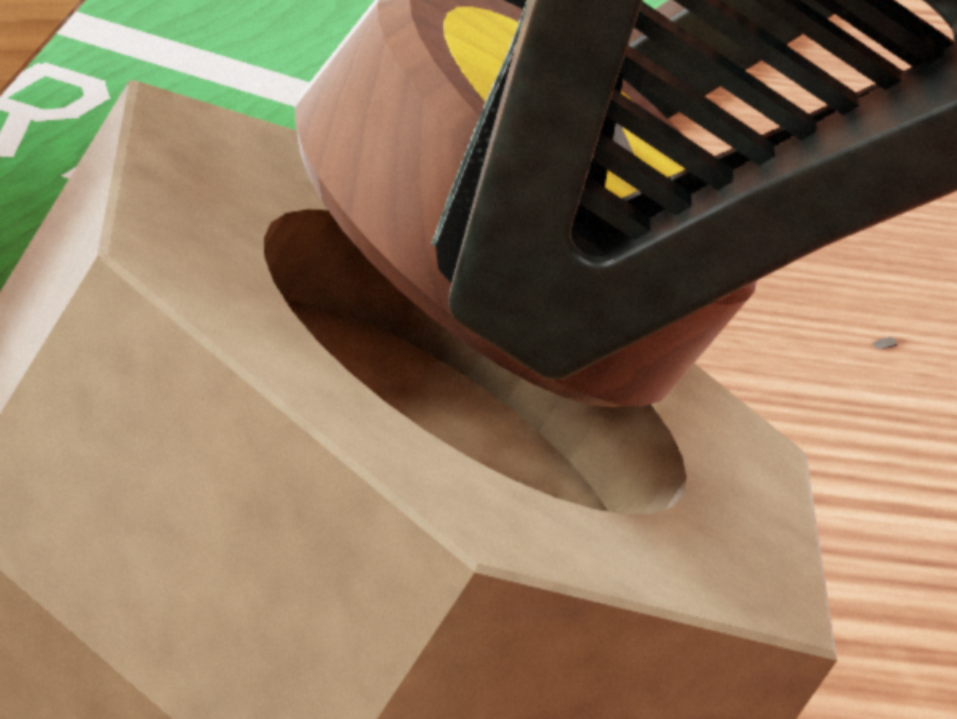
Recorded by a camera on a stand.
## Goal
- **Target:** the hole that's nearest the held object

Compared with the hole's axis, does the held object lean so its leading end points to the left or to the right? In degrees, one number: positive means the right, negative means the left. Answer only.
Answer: -6
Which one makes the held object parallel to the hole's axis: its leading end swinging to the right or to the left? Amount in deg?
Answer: Right, 6°
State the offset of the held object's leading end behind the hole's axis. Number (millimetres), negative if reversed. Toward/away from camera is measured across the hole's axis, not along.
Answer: 16
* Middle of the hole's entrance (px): x=477, y=358
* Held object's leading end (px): x=472, y=259
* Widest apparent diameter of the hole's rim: 491 px
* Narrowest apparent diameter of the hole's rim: 168 px
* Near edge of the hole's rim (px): x=430, y=433
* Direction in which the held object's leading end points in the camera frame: [-0.61, 0.73, 0.32]
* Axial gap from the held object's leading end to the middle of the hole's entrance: 3 mm
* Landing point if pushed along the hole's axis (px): x=456, y=284
